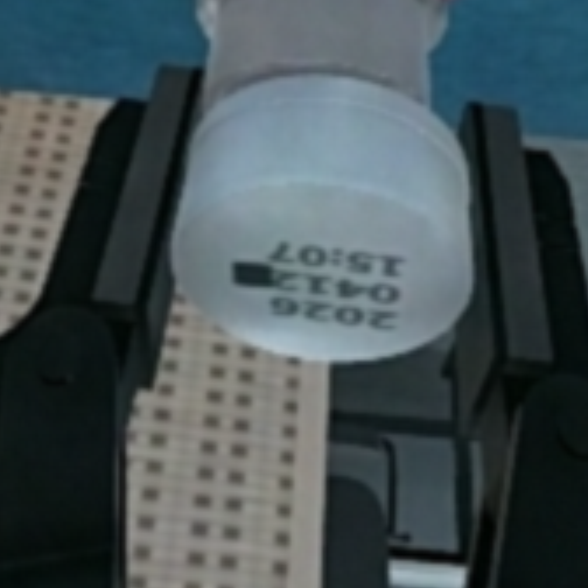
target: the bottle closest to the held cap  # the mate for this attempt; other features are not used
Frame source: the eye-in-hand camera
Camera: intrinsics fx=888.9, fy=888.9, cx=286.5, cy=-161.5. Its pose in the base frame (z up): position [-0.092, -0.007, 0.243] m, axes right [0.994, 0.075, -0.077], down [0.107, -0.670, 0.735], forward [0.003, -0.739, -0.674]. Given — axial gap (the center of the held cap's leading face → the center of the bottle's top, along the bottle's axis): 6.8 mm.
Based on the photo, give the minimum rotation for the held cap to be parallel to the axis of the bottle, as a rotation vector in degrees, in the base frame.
[15, 3, 0]
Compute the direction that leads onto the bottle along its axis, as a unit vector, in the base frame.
[0.00, 0.00, -1.00]
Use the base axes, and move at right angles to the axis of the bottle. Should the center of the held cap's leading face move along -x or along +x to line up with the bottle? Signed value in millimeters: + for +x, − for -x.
-2
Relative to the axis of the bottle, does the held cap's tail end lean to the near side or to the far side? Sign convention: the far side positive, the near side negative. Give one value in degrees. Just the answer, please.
-15
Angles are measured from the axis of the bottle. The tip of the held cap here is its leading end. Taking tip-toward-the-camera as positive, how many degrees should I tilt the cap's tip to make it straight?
15 degrees
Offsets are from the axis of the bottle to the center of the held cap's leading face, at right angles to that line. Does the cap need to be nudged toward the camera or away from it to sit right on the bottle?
Toward it
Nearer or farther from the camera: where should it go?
nearer
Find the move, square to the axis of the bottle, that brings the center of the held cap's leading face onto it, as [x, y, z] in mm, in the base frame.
[-2.3, 2.4, 0.0]
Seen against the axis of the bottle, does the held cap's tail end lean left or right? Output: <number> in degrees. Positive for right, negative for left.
-1
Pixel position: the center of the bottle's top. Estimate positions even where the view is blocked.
[315, 118]
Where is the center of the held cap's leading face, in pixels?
[326, 172]
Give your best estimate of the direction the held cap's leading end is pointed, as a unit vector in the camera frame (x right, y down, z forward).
[0.10, -0.53, 0.84]
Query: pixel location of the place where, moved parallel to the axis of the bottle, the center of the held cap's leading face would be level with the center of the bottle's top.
[328, 127]
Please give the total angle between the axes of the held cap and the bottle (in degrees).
15 degrees
